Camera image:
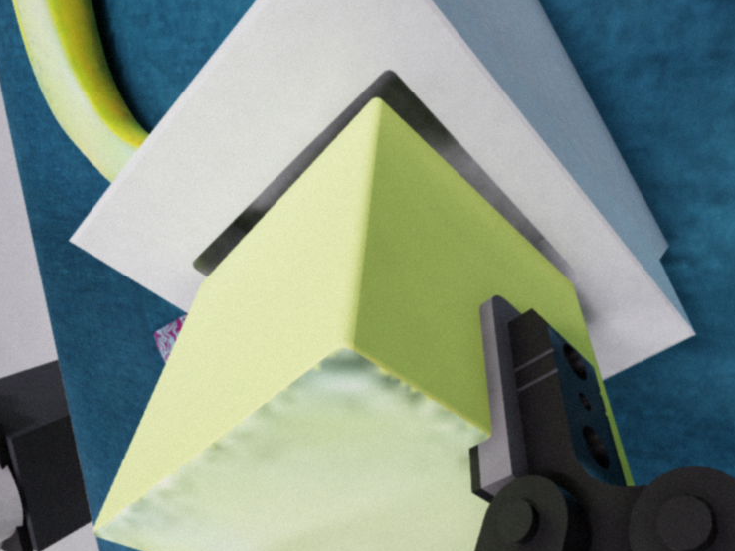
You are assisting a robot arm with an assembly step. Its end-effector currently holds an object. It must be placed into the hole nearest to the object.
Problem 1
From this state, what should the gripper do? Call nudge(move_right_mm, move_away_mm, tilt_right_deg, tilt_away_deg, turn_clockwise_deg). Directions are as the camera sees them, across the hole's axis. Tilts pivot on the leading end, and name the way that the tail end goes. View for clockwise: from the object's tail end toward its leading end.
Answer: nudge(0.1, -3.4, 0, 0, 3)
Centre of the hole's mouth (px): (388, 272)
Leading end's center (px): (386, 283)
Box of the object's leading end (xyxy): [198, 92, 575, 400]
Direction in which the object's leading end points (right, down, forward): [0.00, -0.72, 0.70]
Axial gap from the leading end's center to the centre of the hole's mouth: 0.5 mm
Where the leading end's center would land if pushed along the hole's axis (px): (387, 282)
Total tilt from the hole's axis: 0.5°
